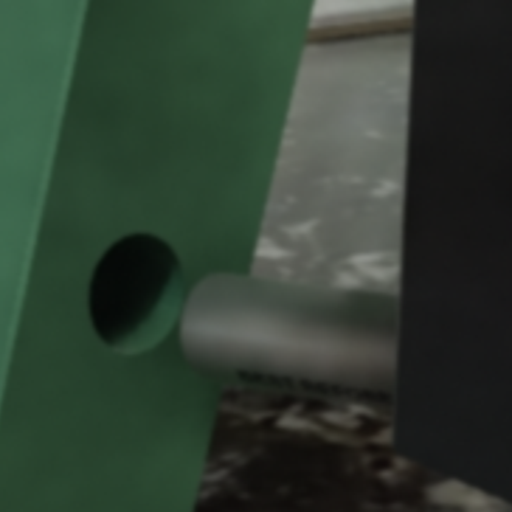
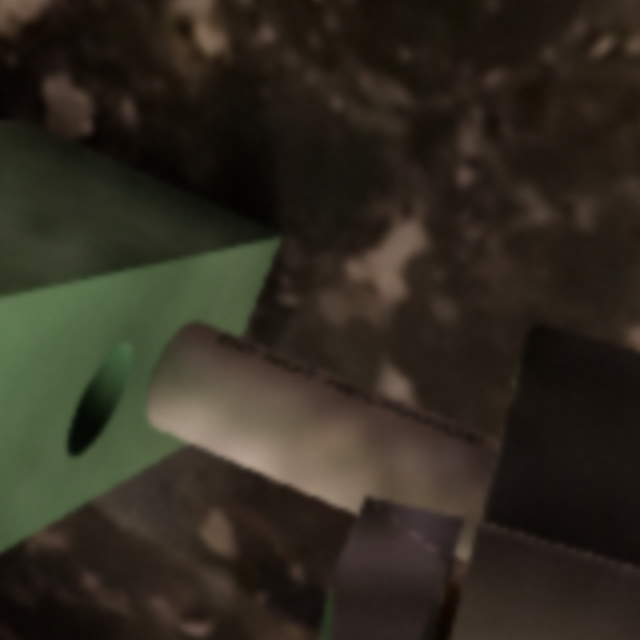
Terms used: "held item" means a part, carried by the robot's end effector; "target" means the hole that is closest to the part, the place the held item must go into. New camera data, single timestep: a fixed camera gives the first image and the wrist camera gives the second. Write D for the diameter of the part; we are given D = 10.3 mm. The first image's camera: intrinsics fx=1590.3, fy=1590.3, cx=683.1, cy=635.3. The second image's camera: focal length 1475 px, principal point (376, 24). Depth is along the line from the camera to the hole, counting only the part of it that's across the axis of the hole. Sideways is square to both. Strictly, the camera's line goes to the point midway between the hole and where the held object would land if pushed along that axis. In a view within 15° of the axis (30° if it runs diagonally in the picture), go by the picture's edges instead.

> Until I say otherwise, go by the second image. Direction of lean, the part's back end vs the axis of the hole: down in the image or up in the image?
Up
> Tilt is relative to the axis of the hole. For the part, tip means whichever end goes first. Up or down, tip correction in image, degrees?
Up 3°
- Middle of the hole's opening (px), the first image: (137, 294)
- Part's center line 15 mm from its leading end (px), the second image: (314, 430)
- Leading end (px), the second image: (171, 371)
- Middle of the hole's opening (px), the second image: (100, 399)
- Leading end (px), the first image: (211, 326)
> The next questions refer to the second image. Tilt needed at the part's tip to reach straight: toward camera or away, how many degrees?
Toward, 9°
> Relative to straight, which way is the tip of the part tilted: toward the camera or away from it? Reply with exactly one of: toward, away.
away
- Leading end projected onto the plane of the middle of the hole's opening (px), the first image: (173, 314)
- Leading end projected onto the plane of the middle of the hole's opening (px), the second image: (125, 349)
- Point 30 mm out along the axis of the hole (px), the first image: (385, 373)
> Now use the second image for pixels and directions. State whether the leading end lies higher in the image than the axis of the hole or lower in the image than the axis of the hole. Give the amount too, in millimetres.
5.0 mm higher
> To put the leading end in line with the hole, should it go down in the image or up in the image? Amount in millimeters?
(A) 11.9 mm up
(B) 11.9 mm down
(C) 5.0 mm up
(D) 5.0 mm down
D
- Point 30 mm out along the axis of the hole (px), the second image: (393, 542)
